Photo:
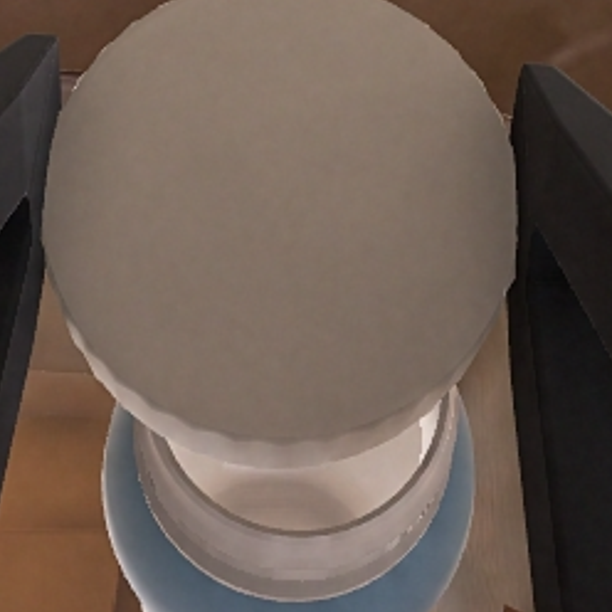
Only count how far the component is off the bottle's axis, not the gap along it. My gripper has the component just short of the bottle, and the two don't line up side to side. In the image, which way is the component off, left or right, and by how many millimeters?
Left, 3 mm
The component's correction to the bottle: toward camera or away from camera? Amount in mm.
Toward camera, 2 mm.
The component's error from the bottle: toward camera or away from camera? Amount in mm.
Away from camera, 2 mm.
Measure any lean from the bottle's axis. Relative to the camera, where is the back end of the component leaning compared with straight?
Toward the camera
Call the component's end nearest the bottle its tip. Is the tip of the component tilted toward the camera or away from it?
away
